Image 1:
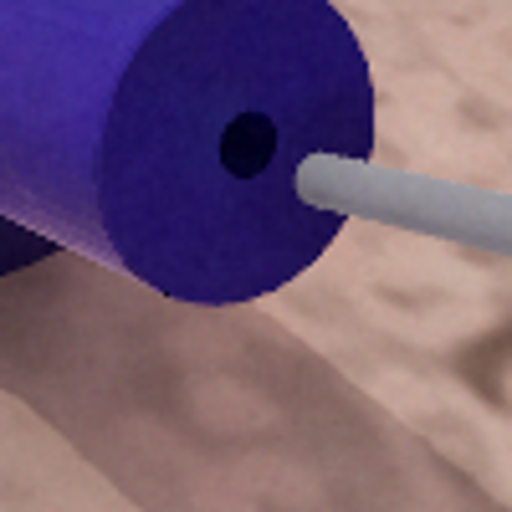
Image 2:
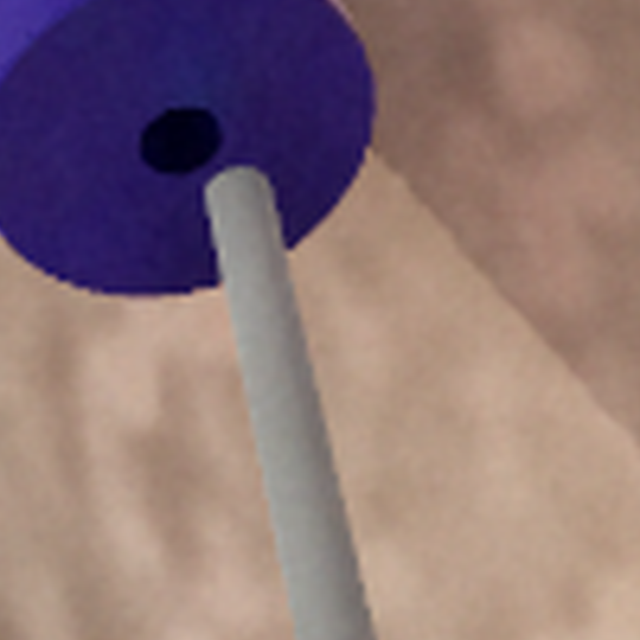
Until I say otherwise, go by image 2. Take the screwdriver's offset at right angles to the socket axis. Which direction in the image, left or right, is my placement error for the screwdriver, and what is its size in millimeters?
Right, 2.6 mm
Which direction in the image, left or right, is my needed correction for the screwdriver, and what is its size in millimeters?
Left, 2.6 mm
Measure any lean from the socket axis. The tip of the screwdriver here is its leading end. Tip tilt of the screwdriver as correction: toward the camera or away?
As correction, the tip should be tilted 4° toward the camera.
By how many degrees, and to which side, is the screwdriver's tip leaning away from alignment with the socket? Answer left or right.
7 degrees, right
